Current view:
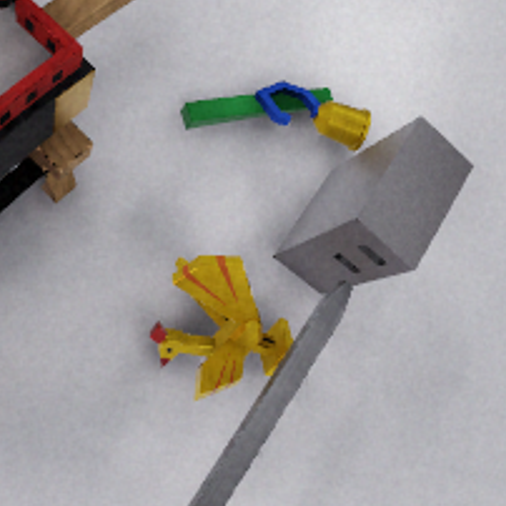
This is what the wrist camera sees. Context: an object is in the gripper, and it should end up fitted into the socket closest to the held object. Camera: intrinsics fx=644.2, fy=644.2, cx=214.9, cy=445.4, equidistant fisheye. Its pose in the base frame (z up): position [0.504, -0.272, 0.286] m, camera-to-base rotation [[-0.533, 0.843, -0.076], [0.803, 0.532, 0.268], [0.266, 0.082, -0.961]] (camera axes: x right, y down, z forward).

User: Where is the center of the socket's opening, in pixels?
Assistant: (346, 263)
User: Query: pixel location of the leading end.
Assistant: (346, 284)
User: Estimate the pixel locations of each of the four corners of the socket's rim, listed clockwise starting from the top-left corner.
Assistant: (332, 255), (339, 253), (361, 271), (353, 273)
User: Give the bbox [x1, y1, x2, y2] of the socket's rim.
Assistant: [332, 253, 361, 273]
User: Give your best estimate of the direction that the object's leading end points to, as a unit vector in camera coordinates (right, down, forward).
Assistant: [0.53, -0.82, 0.23]
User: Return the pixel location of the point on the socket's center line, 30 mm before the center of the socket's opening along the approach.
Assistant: (308, 324)
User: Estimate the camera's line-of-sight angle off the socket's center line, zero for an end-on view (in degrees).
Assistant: 66
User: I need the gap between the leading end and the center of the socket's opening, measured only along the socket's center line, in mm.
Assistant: 8.2
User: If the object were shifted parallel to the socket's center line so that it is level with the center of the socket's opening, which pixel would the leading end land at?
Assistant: (356, 267)
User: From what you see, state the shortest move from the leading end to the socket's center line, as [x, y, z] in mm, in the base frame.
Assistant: [0.0, -3.4, -2.9]
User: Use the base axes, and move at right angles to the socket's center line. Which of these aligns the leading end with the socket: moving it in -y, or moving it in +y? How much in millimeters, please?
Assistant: 3.4 mm -y
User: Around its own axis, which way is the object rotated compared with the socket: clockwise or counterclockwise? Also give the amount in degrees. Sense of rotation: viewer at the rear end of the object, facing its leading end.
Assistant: Hard to tell from this view: probably between 13 degrees clockwise and 32 degrees counterclockwise. A closer look or another angle would help.
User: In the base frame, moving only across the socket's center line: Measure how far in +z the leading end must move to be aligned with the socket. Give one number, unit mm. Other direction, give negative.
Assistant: -2.9
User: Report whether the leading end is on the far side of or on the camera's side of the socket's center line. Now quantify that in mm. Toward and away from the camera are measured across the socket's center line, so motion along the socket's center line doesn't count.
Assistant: Hard to tell from this view: somewhere between 10.0 mm to the camera's side and 1.0 mm to the far side. A closer look or another angle would help.
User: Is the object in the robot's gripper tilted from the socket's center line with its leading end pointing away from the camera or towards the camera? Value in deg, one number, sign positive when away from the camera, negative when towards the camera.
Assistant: 9
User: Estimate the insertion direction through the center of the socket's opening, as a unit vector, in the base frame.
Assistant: [-1.00, 0.00, 0.00]
